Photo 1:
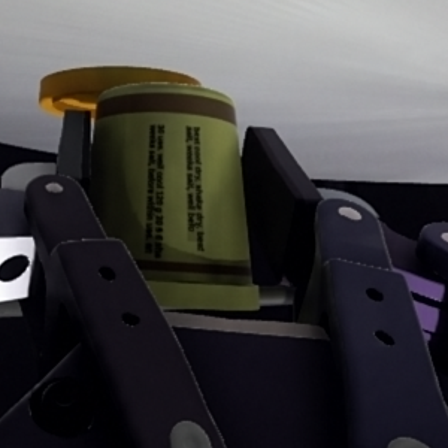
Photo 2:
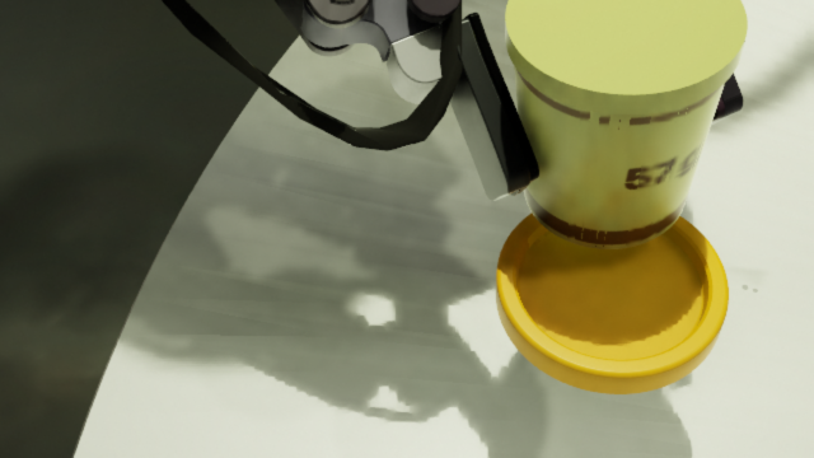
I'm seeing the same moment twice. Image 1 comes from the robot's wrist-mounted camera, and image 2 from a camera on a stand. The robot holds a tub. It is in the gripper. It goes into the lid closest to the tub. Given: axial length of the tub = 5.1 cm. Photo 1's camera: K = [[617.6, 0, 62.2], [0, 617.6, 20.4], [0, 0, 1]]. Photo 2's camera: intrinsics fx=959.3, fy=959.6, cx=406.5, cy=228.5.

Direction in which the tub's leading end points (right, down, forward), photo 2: [0.07, 0.65, 0.76]
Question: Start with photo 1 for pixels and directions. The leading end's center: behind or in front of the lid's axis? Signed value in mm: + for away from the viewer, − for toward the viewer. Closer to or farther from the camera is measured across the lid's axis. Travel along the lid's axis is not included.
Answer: -21
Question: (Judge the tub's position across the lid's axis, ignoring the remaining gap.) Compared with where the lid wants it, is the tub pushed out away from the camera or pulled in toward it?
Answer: Pulled in
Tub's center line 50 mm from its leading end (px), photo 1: (163, 296)
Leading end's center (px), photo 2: (603, 191)
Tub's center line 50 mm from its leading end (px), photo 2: (624, 17)
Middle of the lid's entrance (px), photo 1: (119, 109)
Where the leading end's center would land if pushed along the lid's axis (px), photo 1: (164, 96)
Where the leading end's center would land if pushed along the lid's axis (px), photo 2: (603, 193)
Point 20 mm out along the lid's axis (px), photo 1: (118, 175)
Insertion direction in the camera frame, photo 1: [0.05, -0.94, 0.33]
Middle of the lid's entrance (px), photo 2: (611, 276)
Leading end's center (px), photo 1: (164, 99)
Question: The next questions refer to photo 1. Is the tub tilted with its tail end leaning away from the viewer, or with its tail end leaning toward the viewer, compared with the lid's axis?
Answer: Toward
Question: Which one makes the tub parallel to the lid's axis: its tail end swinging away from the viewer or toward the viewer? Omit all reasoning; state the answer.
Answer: Away
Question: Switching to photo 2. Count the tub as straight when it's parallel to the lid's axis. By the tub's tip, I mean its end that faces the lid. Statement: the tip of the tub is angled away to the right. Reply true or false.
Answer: true
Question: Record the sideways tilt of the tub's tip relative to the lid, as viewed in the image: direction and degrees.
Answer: Right, 2°
